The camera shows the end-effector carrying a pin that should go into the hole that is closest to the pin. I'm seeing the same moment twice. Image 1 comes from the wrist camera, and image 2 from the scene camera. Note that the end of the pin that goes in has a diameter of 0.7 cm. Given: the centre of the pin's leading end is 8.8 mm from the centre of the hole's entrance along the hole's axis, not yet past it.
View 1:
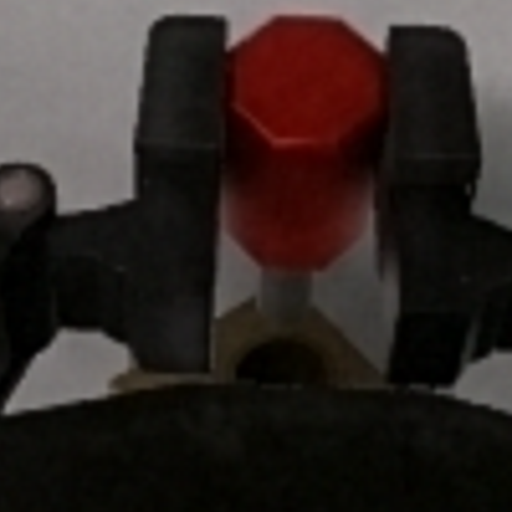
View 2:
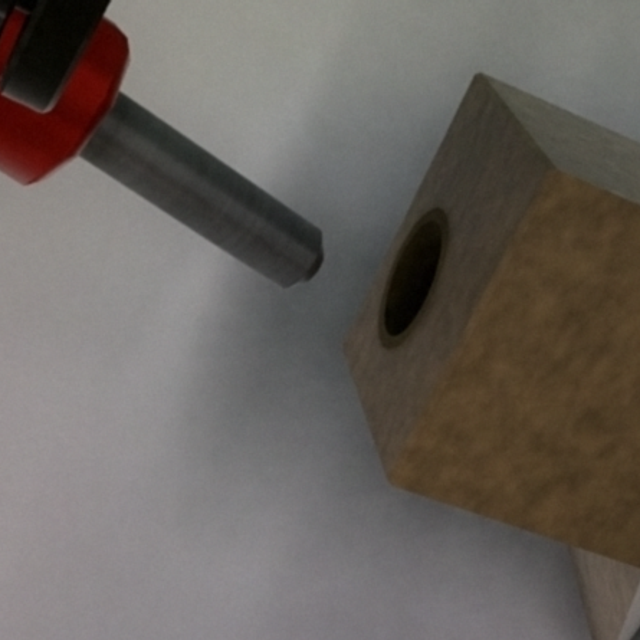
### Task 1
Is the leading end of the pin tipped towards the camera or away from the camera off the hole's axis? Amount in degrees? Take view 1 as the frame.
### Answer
15° away

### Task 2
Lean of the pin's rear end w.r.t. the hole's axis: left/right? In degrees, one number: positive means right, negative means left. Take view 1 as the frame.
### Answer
4

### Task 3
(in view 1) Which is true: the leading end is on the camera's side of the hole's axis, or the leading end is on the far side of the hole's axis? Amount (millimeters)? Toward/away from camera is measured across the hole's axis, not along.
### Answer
5 mm to the far side

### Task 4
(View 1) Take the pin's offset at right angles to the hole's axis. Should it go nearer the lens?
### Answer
Yes
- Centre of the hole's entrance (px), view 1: (281, 375)
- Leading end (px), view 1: (282, 305)
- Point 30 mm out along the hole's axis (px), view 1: (273, 224)
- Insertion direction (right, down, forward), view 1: [0.07, 0.69, 0.72]
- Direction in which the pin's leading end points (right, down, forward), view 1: [0.00, 0.49, 0.87]
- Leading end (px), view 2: (311, 266)
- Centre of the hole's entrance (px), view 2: (412, 278)
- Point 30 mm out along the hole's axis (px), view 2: (122, 166)
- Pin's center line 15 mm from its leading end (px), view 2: (189, 184)
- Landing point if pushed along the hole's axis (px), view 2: (391, 296)
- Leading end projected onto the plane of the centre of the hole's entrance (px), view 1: (284, 346)

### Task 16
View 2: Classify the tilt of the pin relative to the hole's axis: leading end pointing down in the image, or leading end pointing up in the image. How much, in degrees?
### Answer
12° down

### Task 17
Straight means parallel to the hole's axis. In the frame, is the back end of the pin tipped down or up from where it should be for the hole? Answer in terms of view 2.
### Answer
up
